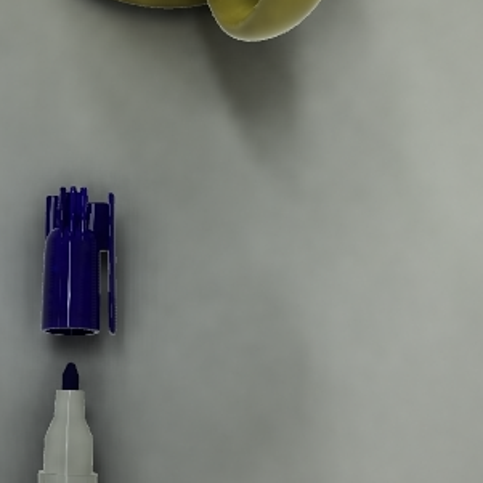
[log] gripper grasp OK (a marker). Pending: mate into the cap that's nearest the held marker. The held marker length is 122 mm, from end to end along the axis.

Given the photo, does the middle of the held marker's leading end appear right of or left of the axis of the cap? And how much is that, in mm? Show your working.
Leading end at (71, 361), cap at (70, 331)
Gap along the axis ≈ 8.3 mm
Pushed straight in, it lands at (71, 330)
Its miss has a component of 1.7 px right
Scale that way ≈ 3.77 px/mm
Offset = 1.7 / 3.77 = 0.5 mm
So: 0.5 mm right
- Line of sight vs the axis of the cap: 82°
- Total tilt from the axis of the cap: 1°
